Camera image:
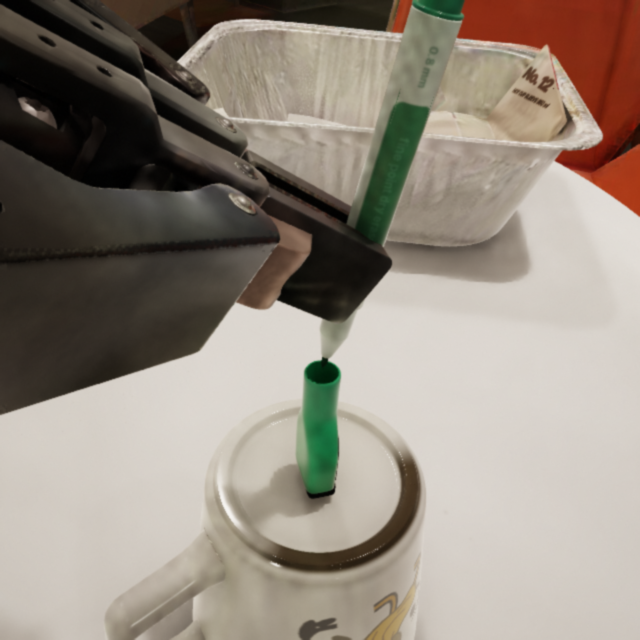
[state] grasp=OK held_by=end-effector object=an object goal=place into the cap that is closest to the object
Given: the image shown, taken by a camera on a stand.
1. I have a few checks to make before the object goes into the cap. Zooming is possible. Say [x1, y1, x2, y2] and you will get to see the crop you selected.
[270, 320, 370, 420]
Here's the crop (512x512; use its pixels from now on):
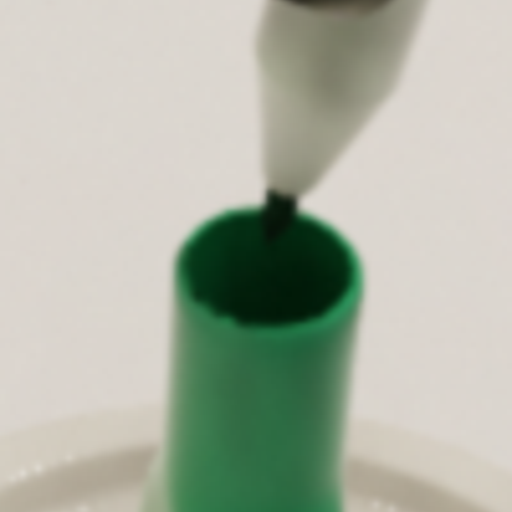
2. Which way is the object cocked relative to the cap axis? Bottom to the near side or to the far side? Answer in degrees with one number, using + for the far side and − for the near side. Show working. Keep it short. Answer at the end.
If it were straight, the object would be seen about 47° from end-on
It's seen about 49° from end-on
Its back end leans 49 - 47 = 2° to the far side, so its bottom points to the near side
Final answer: -2
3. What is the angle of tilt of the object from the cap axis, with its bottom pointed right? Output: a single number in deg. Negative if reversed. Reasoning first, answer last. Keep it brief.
Bottom at (267,245)
10 mm back along its center line: (310,111)
If it were straight, that would be at (278,109)
The difference has a component of 32.1 px right
At about 18.64 px/mm, that's 32.1 / 18.64 = 1.7 mm
Its back end leans asin(1.7 / 10) = 10° that way, so its bottom points left
Final answer: -10
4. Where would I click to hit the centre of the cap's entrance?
(269,267)
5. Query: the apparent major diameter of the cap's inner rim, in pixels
167
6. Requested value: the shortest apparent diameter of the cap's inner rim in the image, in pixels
115
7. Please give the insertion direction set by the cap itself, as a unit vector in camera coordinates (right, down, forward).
[-0.06, 0.78, 0.63]
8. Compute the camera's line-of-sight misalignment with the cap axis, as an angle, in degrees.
46
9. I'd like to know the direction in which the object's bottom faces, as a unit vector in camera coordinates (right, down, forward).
[-0.23, 0.77, 0.60]
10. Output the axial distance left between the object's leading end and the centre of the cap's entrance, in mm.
1.4
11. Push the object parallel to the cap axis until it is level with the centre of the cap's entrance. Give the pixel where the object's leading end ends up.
(265,264)
